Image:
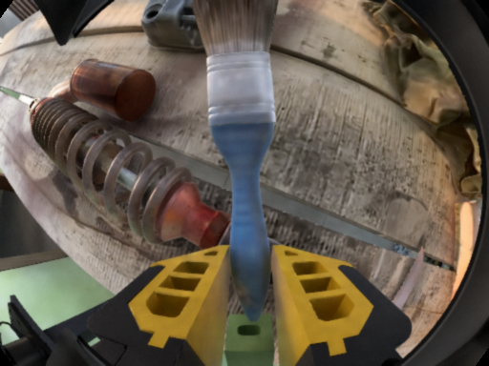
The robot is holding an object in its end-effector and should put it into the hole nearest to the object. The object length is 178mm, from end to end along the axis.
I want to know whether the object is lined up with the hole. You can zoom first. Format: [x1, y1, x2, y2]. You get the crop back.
[210, 250, 310, 350]
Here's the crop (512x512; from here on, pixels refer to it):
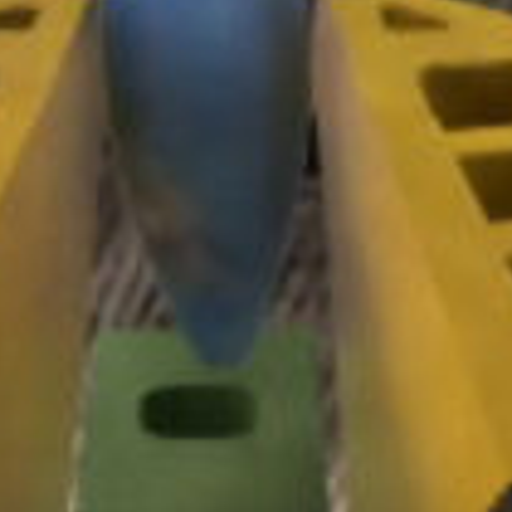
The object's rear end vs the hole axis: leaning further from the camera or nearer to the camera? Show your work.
If it were straight, the object would be seen about 40° from end-on
It's seen about 44° from end-on
Its rear end leans 44 - 40 = 4° further from the camera, so its leading end points nearer to the camera
Answer: Further
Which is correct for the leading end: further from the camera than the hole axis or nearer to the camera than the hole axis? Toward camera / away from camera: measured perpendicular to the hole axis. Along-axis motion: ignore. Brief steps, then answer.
Leading end at (222, 364), hole at (198, 411)
Gap along the axis ≈ 7.5 mm
Pushed straight in, it lands at (223, 402)
Its miss has a component of 8.3 px further from the camera
Scale that way ≈ 6.38 px/mm
Offset = 8.3 / 6.38 = 1.3 mm
Answer: Further
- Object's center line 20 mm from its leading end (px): (215, 234)
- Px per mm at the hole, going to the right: 8.8
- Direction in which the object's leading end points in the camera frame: [0.06, 0.99, 0.13]
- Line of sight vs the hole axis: 37 degrees
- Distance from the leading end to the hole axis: 3.1 mm
